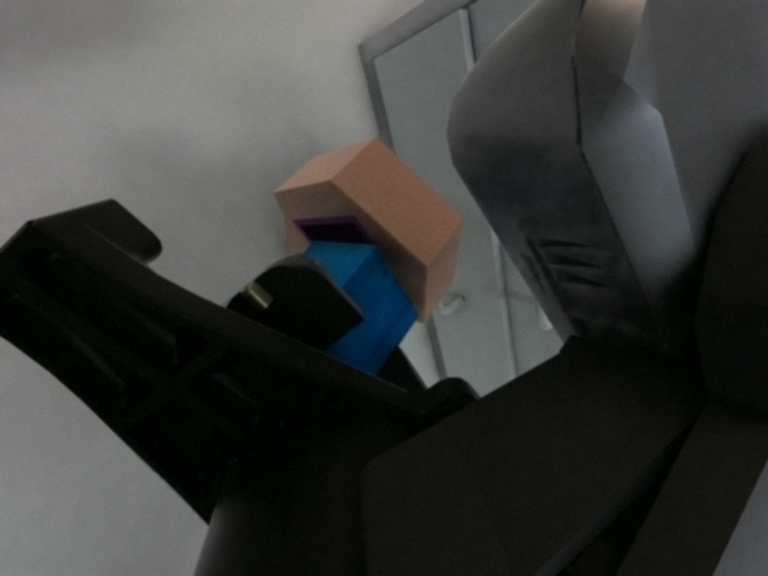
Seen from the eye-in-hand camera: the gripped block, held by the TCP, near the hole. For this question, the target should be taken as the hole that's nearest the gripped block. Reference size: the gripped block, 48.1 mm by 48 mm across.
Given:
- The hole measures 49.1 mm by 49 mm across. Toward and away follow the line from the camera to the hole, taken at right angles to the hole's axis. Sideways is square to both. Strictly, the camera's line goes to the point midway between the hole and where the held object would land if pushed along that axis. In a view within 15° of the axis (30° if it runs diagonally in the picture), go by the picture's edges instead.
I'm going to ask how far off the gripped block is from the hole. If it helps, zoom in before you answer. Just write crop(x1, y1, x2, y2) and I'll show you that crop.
crop(270, 160, 490, 380)
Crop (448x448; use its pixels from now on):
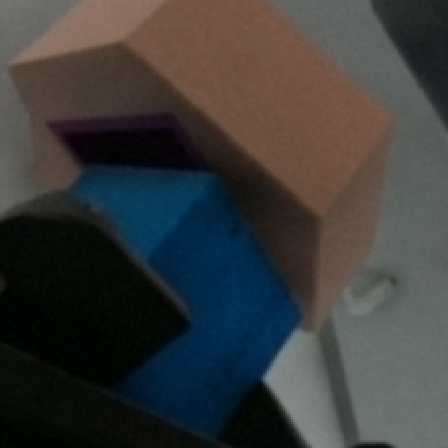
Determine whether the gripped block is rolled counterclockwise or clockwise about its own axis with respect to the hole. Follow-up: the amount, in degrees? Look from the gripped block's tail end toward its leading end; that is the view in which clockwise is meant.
3° clockwise
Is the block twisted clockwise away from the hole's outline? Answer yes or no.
Yes
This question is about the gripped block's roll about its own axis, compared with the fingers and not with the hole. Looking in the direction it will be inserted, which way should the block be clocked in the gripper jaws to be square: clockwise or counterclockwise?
Counterclockwise
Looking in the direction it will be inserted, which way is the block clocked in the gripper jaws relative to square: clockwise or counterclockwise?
Clockwise
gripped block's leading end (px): (196, 238)
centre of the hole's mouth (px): (164, 205)
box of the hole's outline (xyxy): [59, 127, 274, 281]
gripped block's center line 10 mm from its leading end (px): (173, 267)
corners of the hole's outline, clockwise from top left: (59, 133), (172, 127), (274, 281), (158, 260)
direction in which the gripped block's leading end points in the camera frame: [0.55, -0.72, 0.41]
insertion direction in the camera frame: [0.56, -0.72, 0.41]
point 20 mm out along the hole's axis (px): (115, 261)
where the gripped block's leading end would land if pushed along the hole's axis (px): (203, 229)
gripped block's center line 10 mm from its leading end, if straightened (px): (172, 266)
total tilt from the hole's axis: 1°
